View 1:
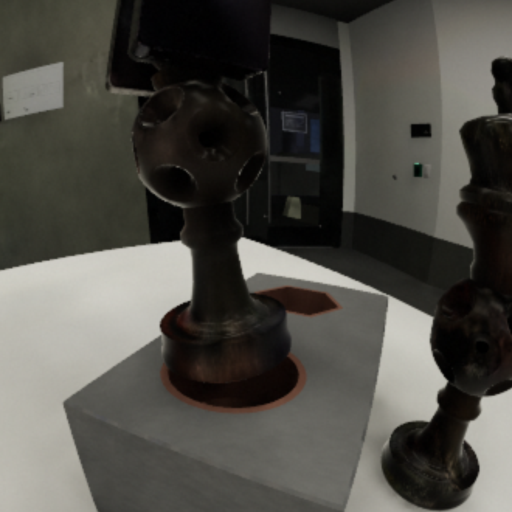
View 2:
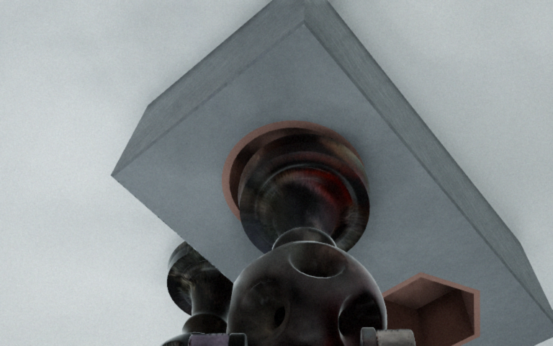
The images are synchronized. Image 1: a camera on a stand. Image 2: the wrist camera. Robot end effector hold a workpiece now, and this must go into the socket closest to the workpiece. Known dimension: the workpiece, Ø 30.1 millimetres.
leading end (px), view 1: (226, 348)
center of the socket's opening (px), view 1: (233, 368)
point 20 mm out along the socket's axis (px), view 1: (235, 287)
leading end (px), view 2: (303, 192)
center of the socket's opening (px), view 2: (293, 185)
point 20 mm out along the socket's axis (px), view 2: (291, 237)
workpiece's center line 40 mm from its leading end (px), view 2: (307, 299)
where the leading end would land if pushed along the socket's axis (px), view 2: (303, 182)
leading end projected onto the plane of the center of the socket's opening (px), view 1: (226, 364)

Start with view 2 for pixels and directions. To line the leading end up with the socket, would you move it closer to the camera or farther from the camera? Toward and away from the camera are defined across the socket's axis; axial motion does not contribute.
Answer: farther

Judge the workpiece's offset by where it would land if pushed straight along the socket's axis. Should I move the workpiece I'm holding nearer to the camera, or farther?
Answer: I should move it farther.

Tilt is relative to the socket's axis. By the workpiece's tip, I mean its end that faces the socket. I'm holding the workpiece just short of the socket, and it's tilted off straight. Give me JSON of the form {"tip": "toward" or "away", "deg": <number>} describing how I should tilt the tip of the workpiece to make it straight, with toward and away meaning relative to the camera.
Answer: {"tip": "toward", "deg": 7}

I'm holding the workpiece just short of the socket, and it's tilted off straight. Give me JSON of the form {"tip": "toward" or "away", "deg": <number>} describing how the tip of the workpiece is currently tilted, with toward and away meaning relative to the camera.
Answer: {"tip": "away", "deg": 7}

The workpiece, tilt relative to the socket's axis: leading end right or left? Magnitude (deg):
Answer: left, 1°

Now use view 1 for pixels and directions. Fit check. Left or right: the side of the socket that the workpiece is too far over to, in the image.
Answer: Left

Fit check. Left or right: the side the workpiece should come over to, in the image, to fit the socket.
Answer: Right

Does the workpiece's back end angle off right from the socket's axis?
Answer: no

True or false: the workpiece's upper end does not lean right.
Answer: true
